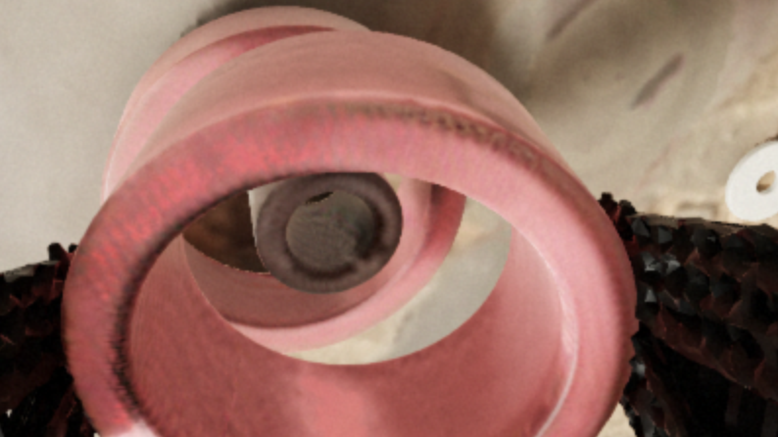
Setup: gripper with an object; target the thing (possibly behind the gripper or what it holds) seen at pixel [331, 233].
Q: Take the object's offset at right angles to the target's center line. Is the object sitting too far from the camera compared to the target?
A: No
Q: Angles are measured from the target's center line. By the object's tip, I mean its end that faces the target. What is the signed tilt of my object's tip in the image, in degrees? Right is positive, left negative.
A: 11°
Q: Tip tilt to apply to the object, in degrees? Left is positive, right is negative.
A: +11°
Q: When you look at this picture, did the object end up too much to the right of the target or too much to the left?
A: right
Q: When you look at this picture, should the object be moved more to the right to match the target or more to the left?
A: left
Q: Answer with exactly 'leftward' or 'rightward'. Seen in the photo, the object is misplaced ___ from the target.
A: rightward
